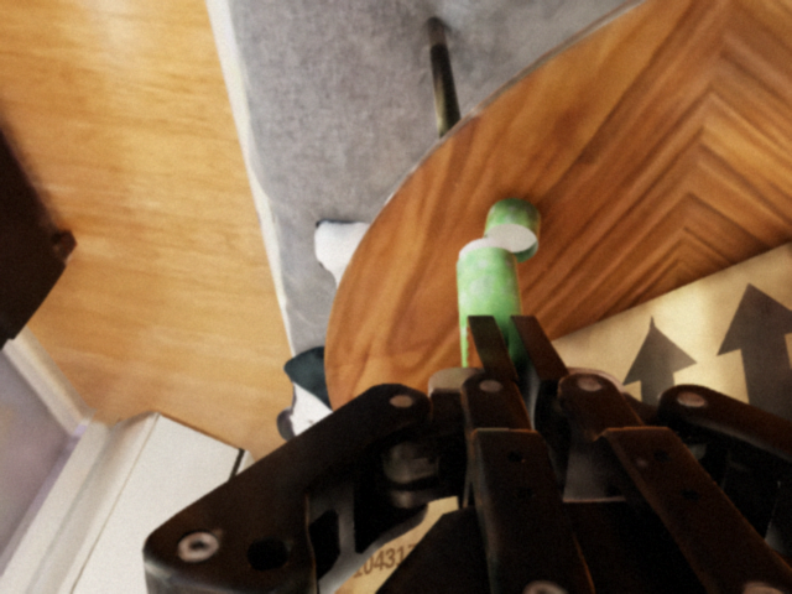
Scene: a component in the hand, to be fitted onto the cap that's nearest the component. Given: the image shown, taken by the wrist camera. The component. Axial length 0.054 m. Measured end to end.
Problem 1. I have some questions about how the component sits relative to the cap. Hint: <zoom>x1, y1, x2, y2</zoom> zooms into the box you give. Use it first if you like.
<zoom>380, 100, 640, 360</zoom>
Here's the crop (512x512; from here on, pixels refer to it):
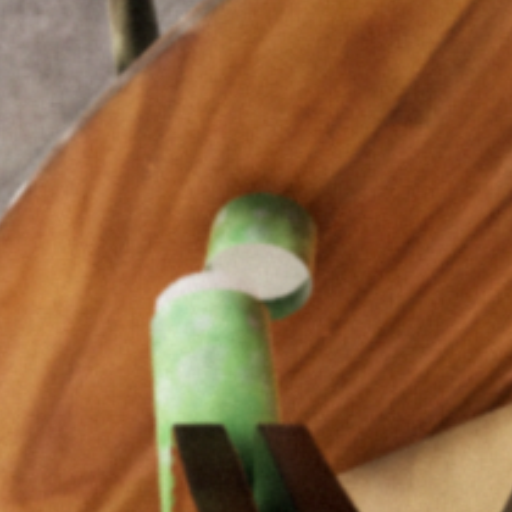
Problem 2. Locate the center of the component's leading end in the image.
(207, 298)
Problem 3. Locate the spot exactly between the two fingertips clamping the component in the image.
(229, 484)
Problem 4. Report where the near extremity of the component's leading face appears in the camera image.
(213, 267)
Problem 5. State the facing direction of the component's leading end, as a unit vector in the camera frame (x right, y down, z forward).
[-0.01, -0.86, 0.51]
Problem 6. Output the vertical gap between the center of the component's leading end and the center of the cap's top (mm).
20.1 mm
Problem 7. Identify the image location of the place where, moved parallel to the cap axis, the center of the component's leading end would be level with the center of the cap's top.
(222, 213)
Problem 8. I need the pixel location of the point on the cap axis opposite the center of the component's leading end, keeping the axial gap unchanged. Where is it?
(247, 350)
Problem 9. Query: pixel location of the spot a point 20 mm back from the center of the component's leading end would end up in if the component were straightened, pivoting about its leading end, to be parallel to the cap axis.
(190, 394)
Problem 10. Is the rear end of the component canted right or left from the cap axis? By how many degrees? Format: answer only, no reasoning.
right, 13°
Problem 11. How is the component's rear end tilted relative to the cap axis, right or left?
right
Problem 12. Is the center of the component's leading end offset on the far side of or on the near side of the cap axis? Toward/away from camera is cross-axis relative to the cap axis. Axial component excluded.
near side
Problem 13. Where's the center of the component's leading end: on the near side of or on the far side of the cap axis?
near side
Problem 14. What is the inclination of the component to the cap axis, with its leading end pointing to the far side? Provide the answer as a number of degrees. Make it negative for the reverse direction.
-10
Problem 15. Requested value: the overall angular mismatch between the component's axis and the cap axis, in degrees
16°
